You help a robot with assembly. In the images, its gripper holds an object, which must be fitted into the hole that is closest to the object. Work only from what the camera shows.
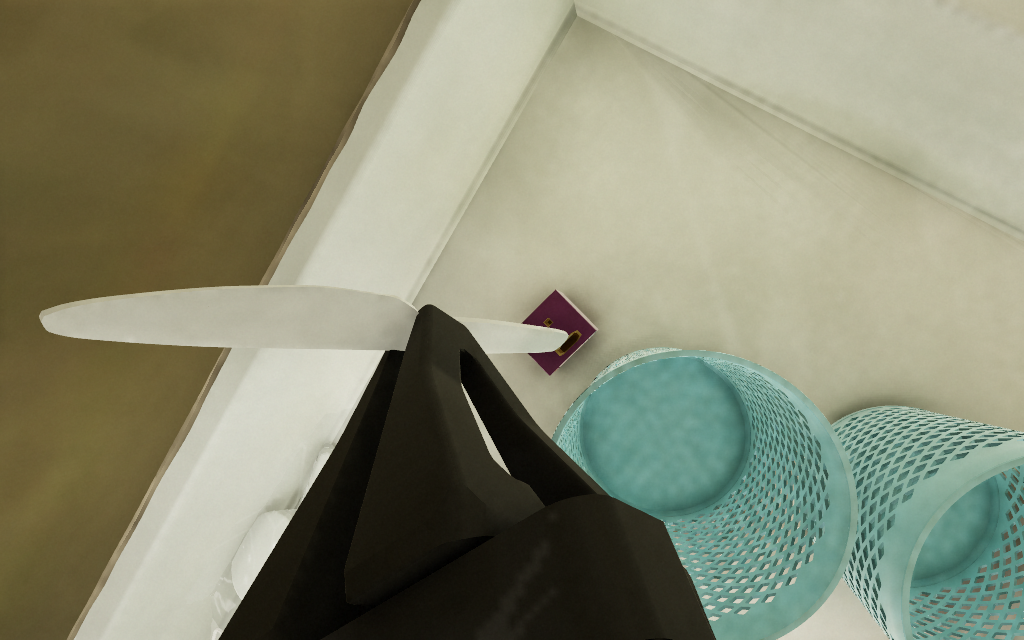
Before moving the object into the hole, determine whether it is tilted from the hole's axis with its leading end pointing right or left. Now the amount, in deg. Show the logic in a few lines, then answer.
Leading end at [561, 341]
50 mm back along its center line: [496, 336]
If it were straight, that would be at [546, 347]
The difference has a component of 51.0 px left
At about 3.25 px/mm, that's 51.0 / 3.25 = 15.7 mm
Its tail end leans asin(15.7 / 50) = 18° that way, so its leading end points right
Answer: right, 18°
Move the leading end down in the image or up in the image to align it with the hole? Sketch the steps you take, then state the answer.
Leading end at [561, 341], hole at [568, 342]
Gap along the axis ≈ 35.1 mm
Pushed straight in, it lands at [568, 338]
Its miss has a component of 4.2 px up in the image
Scale that way ≈ 2.24 px/mm
Offset = 4.2 / 2.24 = 1.9 mm
Answer: down
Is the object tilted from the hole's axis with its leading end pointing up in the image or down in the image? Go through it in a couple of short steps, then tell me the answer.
Leading end at [561, 341]
50 mm back along its center line: [496, 336]
If it were straight, that would be at [546, 347]
The difference has a component of 10.7 px up in the image
At about 3.3 px/mm, that's 10.7 / 3.3 = 3.2 mm
Its tail end leans asin(3.2 / 50) = 4° that way, so its leading end points down in the image
Answer: down
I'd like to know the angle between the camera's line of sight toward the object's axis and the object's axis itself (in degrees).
24°
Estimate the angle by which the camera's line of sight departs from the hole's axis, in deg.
5°
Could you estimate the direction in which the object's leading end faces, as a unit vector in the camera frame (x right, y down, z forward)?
[0.48, 0.07, 0.88]
